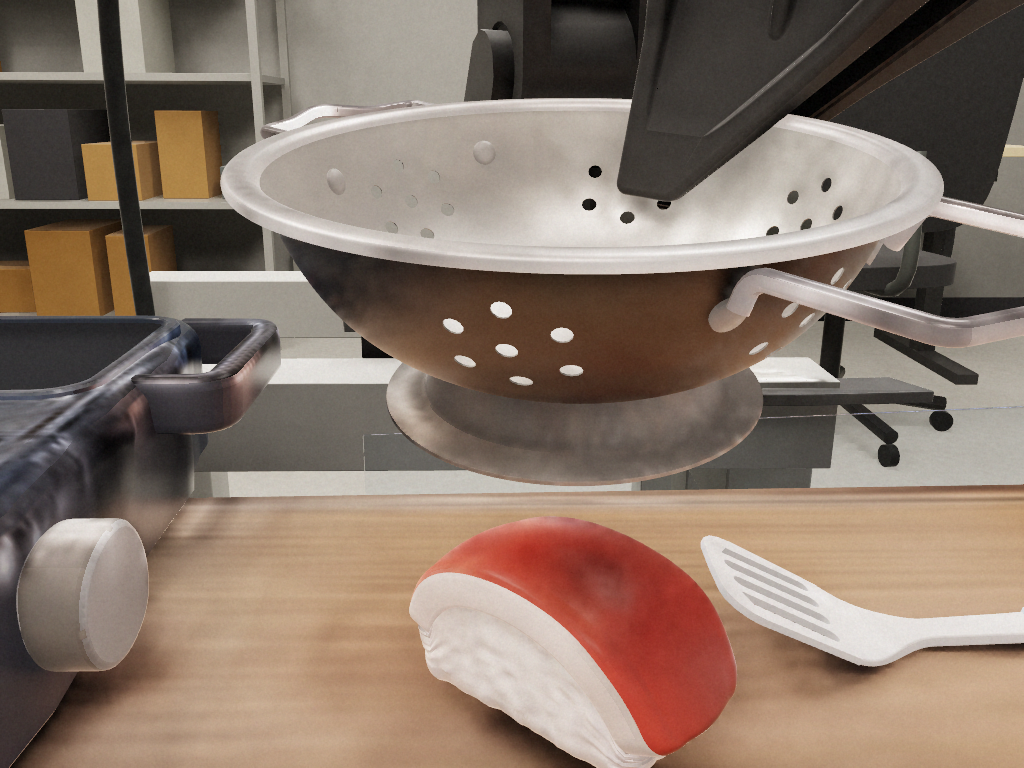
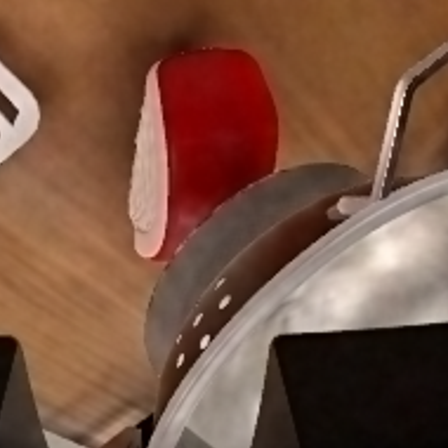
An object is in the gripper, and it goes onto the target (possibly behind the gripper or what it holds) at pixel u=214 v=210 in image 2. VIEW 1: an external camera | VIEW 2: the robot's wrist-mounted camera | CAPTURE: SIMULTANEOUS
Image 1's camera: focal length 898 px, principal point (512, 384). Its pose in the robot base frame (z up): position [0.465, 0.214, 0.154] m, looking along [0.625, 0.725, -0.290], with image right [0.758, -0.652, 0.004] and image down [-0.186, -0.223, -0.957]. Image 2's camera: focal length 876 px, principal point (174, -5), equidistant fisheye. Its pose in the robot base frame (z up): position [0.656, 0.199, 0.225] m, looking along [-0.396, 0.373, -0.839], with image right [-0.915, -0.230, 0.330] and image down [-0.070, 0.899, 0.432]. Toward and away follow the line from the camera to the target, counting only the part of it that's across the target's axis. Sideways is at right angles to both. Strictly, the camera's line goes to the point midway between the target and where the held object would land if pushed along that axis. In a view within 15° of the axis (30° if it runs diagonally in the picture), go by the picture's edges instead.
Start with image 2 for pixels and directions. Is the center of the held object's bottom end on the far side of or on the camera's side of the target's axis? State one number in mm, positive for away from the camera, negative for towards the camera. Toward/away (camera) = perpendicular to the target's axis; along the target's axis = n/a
-0.4
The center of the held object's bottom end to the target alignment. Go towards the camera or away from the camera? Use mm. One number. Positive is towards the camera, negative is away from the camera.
-0.4
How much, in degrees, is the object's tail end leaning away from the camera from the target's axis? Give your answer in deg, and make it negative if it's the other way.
-1
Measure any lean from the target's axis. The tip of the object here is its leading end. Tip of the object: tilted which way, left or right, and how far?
9° to the left
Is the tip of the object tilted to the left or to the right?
The tip is tilted to the left.
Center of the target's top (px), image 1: (567, 539)
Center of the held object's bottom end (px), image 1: (572, 388)
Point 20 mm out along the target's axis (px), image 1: (570, 431)
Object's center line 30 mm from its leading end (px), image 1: (575, 207)
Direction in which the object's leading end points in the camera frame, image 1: [0.01, 0.90, 0.44]
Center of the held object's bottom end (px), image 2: (273, 286)
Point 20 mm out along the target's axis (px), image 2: (248, 267)
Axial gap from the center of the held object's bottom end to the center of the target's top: 28.4 mm
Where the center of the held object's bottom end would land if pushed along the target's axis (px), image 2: (222, 204)
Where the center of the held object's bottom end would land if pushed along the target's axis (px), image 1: (568, 545)
